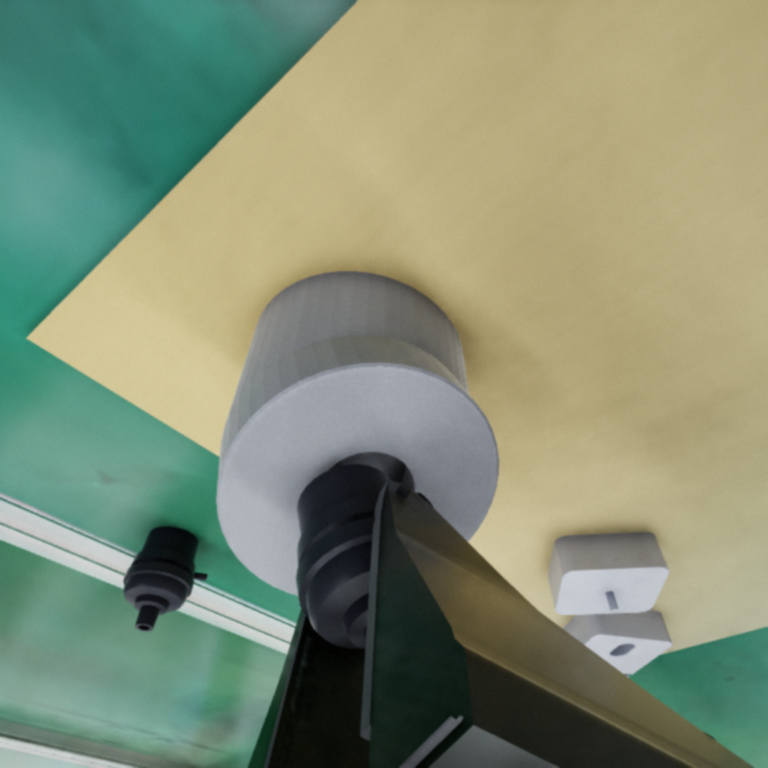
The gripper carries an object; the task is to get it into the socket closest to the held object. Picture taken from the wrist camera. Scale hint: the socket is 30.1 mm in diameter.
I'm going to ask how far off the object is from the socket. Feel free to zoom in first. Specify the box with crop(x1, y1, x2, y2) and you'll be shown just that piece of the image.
crop(220, 360, 510, 650)
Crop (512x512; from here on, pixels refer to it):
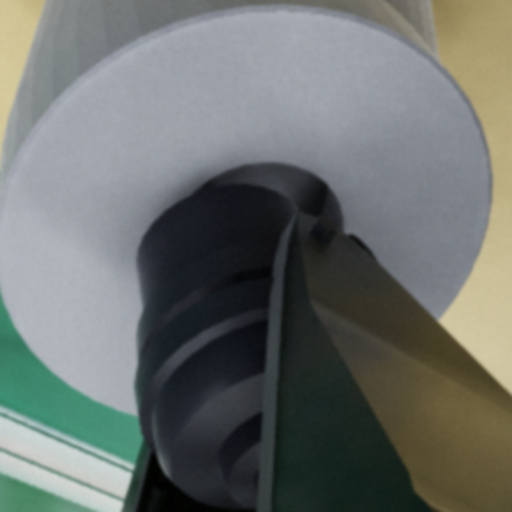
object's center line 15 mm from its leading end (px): [244, 321]
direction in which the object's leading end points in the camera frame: [-0.27, -0.52, 0.81]
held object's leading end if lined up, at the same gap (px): [261, 251]
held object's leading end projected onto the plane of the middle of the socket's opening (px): [219, 238]

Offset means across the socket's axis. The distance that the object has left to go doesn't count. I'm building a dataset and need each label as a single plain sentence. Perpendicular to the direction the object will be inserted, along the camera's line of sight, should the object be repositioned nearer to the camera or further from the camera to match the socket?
It should be repositioned further from the camera.

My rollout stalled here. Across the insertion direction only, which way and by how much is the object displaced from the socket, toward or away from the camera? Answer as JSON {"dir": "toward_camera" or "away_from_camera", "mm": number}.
{"dir": "toward_camera", "mm": 2.3}
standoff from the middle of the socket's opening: 3.5 mm
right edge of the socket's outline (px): [342, 212]
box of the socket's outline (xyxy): [167, 162, 343, 309]
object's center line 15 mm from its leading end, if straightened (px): [239, 313]

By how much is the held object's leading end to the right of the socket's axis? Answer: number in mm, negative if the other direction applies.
-6.0

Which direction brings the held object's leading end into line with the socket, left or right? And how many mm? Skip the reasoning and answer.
6.0 mm right
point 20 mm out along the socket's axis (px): [282, 319]

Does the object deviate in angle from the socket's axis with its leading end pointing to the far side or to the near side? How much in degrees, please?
7° to the near side

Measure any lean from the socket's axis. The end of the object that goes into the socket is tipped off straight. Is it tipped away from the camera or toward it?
toward
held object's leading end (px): [223, 251]
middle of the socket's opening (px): [257, 238]
